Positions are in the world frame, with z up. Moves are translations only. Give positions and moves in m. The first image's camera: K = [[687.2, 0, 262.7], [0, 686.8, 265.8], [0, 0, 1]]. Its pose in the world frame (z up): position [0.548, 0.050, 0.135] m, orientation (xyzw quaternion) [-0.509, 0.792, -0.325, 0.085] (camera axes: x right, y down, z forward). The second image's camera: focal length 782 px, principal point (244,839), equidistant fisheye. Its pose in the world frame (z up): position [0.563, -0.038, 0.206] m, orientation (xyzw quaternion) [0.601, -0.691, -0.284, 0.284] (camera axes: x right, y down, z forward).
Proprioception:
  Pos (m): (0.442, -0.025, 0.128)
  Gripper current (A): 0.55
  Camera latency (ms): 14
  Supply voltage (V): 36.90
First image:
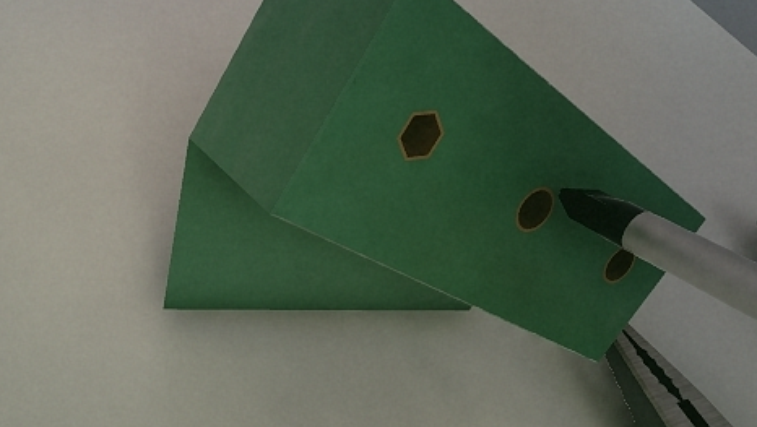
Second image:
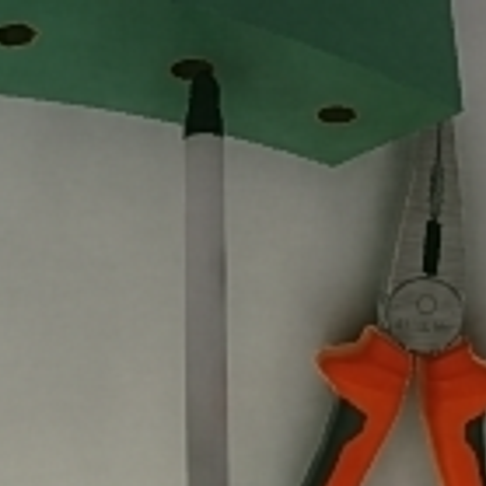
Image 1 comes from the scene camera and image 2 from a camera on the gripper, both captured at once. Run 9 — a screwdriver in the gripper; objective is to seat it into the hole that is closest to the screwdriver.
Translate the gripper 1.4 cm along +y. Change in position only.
(0.000, 0.014, 0.000)
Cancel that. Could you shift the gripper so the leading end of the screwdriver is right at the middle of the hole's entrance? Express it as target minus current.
(0.001, 0.002, -0.005)
